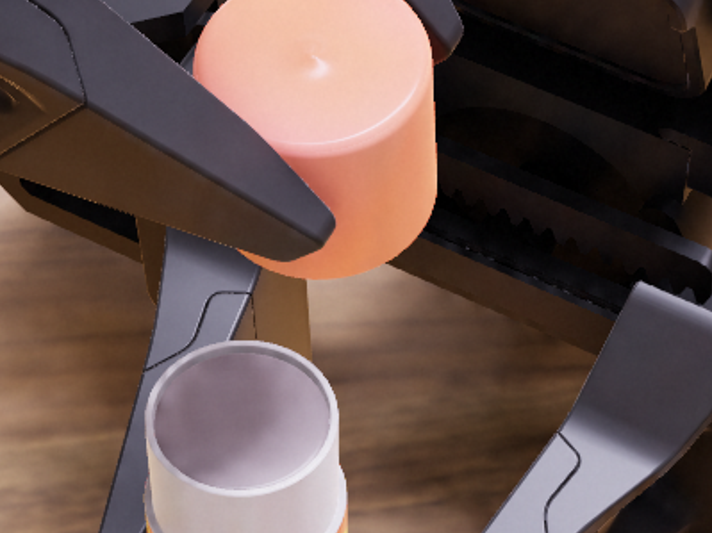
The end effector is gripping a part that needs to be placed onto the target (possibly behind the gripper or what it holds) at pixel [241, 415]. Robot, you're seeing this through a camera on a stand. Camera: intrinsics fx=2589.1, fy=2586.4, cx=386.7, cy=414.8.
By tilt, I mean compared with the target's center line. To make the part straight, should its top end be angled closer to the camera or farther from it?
It should be angled farther from the camera.
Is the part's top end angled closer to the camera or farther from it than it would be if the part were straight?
It's angled closer to the camera.
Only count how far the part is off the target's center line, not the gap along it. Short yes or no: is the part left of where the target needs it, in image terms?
No
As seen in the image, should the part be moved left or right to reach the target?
Left
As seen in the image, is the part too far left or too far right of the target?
Too far right
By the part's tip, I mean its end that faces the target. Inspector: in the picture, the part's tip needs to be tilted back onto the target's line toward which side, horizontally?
Left
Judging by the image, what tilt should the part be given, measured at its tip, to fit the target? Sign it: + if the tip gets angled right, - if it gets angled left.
-3°
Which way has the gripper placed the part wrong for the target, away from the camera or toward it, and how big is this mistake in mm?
Away from the camera, 12 mm.
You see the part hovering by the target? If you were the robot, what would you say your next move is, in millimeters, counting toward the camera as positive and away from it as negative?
+12 mm
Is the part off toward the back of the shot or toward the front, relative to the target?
Toward the back
